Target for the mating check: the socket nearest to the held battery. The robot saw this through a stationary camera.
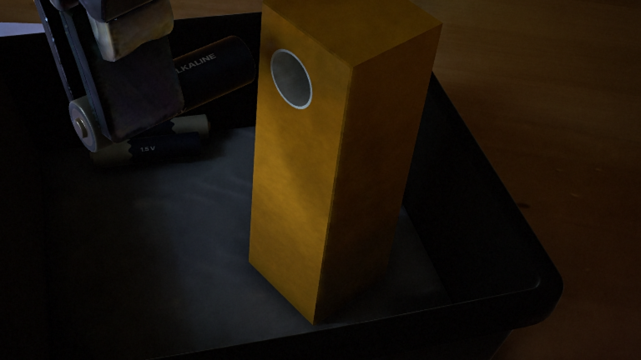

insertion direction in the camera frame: [0.74, -0.42, 0.52]
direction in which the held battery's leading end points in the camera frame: [0.78, -0.42, 0.47]
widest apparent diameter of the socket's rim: 59 px
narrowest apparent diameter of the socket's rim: 31 px
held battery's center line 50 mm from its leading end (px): [79, 128]
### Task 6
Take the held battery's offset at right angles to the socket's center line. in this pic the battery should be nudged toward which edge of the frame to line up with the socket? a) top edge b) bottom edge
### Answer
b
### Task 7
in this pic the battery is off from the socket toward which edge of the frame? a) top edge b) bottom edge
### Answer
a
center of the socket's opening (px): [291, 79]
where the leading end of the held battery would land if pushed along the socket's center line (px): [267, 47]
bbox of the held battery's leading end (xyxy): [227, 35, 256, 82]
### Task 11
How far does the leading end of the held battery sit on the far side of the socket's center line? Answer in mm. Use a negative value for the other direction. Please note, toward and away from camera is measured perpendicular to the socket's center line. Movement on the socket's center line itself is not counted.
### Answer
5
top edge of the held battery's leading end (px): [231, 35]
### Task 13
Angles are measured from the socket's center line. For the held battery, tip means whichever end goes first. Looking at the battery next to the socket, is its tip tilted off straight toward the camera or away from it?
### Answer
Its tip is tilted off toward the camera.
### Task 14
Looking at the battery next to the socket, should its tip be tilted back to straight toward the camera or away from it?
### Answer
Its tip should be tilted back away from the camera.
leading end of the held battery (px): [241, 59]
